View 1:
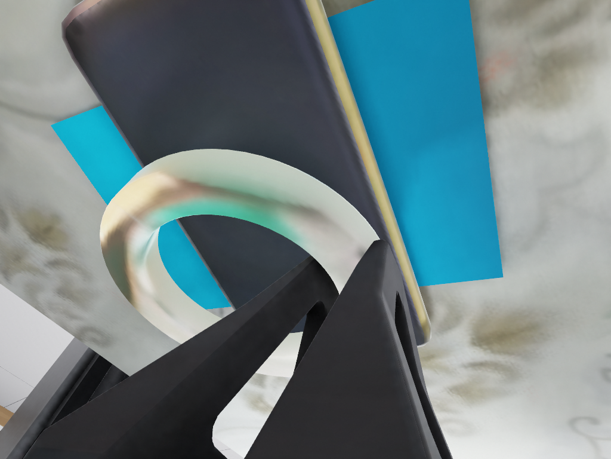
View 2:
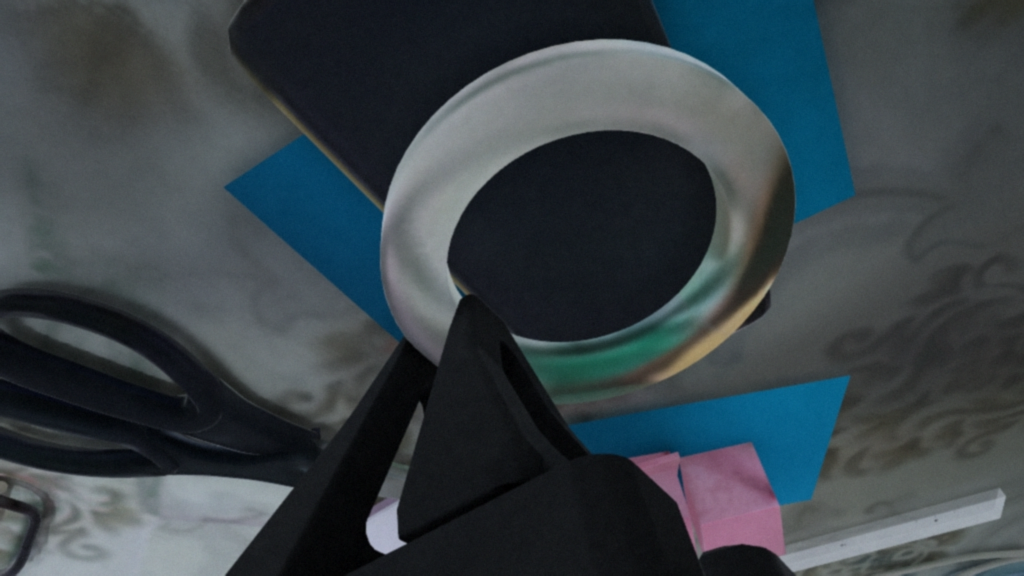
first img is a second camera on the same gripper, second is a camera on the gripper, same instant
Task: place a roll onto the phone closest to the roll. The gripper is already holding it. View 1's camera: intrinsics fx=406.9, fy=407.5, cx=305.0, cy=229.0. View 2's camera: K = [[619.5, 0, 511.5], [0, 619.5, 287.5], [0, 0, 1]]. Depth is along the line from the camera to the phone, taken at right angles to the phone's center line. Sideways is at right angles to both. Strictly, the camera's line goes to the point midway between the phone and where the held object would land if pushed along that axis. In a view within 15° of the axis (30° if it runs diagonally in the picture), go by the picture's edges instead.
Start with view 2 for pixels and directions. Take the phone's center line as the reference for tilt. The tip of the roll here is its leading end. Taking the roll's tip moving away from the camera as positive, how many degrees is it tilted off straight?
4°
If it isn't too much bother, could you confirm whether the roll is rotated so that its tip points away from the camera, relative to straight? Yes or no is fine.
Yes
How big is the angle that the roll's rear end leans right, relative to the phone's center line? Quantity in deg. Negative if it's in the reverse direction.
2
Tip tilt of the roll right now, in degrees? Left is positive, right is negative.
+2°
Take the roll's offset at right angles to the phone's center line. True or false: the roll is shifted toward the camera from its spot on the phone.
True
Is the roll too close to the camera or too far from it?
Too close
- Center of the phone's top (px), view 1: (269, 215)
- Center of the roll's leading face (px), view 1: (249, 273)
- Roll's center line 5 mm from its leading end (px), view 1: (244, 285)
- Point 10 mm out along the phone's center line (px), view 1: (261, 232)
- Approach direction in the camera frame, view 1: [0.20, -0.60, 0.77]
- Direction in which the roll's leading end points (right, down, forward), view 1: [0.23, -0.65, 0.72]
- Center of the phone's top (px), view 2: (567, 207)
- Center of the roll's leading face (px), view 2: (582, 242)
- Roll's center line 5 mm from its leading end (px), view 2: (586, 254)
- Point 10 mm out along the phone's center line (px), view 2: (573, 229)
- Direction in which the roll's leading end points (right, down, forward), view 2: [-0.12, -0.62, 0.78]
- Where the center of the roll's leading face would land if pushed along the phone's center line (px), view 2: (566, 186)
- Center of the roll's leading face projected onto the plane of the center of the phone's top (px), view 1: (269, 230)
